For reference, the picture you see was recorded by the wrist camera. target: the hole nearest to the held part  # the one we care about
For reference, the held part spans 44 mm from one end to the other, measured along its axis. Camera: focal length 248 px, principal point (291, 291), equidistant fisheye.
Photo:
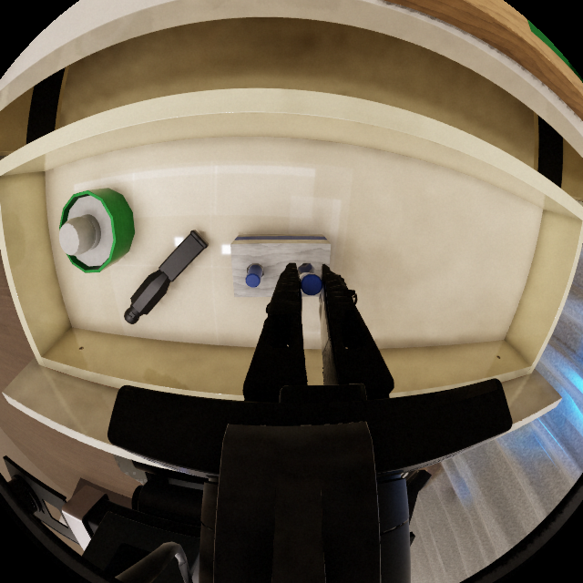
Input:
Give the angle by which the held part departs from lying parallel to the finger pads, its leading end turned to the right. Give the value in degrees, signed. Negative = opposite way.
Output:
0
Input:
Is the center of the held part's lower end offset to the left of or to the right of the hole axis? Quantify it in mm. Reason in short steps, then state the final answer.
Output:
Leading end at (305, 280), hole at (306, 271)
Gap along the axis ≈ 17.1 mm
Pushed straight in, it lands at (303, 270)
Its miss has a component of 2.7 px to the left
Scale that way ≈ 1.58 px/mm
Offset = 2.7 / 1.58 = 1.7 mm
Answer: 1.7 mm left
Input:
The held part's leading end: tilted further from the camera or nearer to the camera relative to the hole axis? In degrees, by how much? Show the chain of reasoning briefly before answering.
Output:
If it were straight, the held part would be seen about 22° from end-on
It's seen about 4° from end-on
Its tail end leans 22 - 4 = 18° nearer to the camera, so its leading end points further from the camera
Answer: 18° further
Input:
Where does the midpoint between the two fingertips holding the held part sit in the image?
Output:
(309, 278)
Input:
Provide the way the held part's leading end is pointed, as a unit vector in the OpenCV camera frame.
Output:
[0.00, -0.09, 1.00]
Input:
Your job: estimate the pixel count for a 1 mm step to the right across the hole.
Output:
1.6
